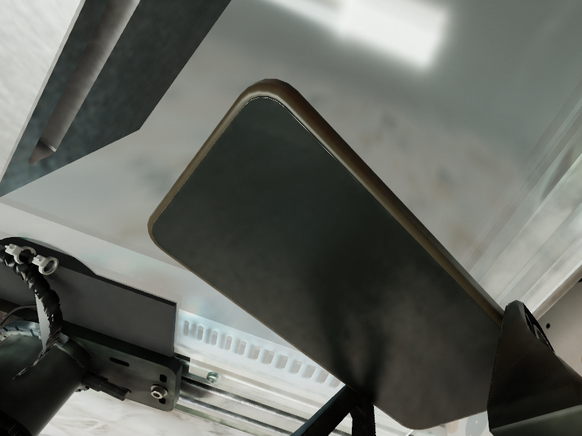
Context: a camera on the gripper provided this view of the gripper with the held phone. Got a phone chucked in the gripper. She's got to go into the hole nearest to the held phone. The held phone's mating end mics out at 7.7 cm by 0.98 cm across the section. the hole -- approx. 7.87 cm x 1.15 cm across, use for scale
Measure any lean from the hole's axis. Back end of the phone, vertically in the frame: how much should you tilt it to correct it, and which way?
3°, down
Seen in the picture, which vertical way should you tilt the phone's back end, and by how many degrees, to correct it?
Down, 3°
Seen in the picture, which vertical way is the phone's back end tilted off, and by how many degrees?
Up, 3°
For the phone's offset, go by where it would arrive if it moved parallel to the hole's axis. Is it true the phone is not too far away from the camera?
No
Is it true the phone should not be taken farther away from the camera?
Yes
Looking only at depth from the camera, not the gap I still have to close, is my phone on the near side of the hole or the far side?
It's on the far side.
